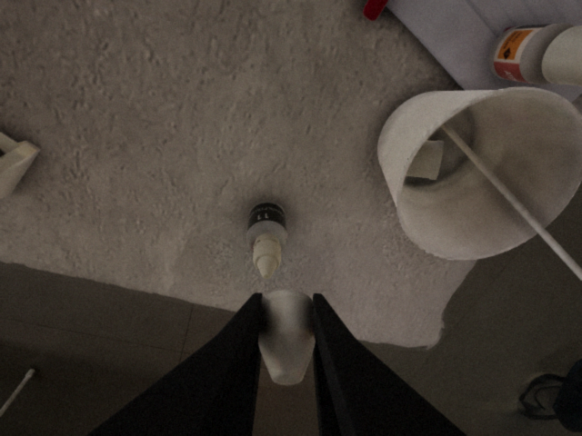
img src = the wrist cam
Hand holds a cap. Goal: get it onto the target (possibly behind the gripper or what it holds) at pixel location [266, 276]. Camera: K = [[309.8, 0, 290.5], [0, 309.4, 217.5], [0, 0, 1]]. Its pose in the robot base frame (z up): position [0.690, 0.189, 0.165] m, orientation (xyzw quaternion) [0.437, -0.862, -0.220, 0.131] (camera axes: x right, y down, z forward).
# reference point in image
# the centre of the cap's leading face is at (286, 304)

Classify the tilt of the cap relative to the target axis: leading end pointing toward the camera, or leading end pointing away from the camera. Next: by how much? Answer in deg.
toward, 13°
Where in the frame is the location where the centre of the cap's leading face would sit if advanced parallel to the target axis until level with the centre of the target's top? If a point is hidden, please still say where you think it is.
(285, 260)
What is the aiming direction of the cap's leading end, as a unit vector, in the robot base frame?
[0.17, -0.14, -0.98]
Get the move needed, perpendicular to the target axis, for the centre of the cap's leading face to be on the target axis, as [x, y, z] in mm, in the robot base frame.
[-2.5, 11.9, 0.0]
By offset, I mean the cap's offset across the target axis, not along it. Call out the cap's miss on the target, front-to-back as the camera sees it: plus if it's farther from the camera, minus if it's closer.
-9.3 mm
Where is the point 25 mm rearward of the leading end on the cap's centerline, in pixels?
(287, 378)
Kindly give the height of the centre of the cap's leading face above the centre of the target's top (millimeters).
26.2 mm
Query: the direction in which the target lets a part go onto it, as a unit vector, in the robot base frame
[0.00, 0.00, -1.00]
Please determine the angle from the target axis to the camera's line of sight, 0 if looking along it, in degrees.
40°
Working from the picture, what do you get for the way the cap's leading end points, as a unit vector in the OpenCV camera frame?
[-0.03, -0.67, 0.74]
